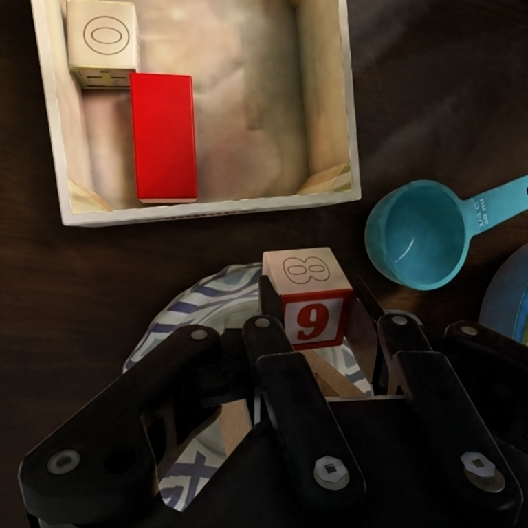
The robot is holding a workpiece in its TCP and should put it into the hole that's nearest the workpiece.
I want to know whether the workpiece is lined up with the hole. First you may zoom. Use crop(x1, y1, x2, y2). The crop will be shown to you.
crop(210, 220, 410, 420)
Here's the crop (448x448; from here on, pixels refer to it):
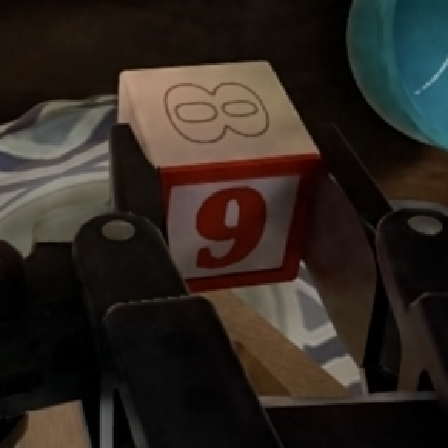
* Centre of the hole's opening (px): (191, 366)
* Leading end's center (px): (200, 233)
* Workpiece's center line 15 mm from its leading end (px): (208, 172)
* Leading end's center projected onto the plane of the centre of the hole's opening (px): (190, 366)
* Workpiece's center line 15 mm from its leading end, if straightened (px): (206, 154)

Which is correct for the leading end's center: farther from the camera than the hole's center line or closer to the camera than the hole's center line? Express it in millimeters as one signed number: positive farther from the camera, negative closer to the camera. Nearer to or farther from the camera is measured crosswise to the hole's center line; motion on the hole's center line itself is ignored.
0.1

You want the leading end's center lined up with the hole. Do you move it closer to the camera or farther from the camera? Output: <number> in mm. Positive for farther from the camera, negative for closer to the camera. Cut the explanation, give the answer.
-0.1

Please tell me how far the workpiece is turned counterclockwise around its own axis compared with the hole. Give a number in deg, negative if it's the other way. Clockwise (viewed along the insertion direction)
0.7

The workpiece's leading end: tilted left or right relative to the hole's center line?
Left

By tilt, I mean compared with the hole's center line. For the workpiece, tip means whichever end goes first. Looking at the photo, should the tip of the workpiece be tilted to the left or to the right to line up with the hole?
To the right.

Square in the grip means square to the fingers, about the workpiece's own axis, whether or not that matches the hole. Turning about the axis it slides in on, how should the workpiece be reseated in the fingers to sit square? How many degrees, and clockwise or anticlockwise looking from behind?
7.9 degrees clockwise

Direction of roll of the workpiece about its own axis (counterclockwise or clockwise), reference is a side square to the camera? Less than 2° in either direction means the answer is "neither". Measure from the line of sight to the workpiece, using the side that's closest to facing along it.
Counterclockwise

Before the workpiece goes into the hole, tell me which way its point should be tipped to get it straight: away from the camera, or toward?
Toward
